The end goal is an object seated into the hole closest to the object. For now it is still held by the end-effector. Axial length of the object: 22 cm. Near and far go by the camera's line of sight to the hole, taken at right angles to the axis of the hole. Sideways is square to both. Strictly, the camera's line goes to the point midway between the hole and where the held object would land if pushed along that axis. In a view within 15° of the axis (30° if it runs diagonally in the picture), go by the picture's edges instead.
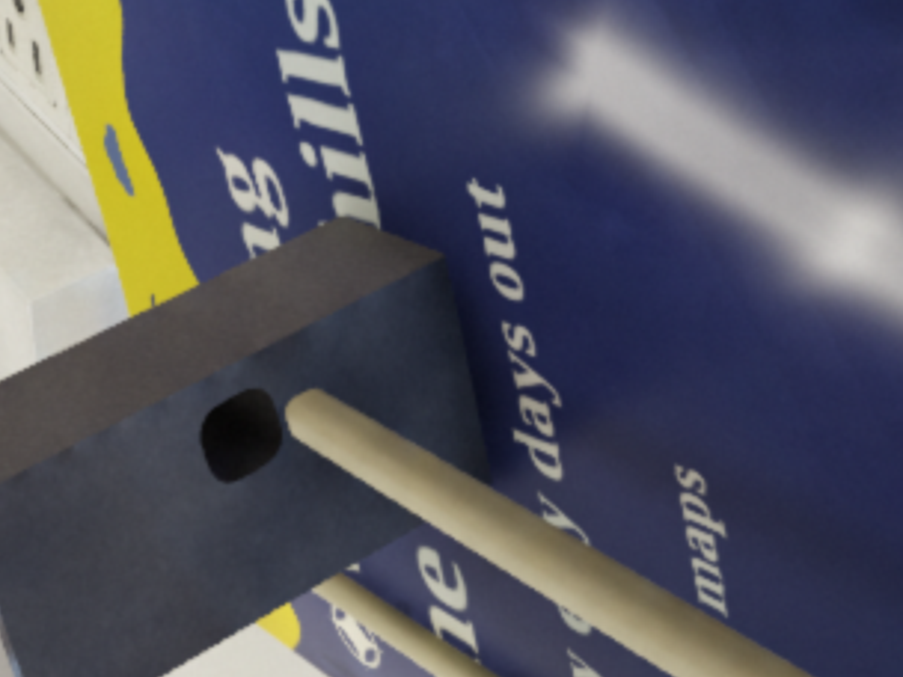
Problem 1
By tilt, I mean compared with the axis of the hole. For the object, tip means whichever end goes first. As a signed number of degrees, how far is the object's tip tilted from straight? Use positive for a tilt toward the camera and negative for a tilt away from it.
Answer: -6°

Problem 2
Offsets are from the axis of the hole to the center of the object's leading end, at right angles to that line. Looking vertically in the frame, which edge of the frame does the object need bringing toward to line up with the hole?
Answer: The bottom edge

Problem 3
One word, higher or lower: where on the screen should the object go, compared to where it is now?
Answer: lower
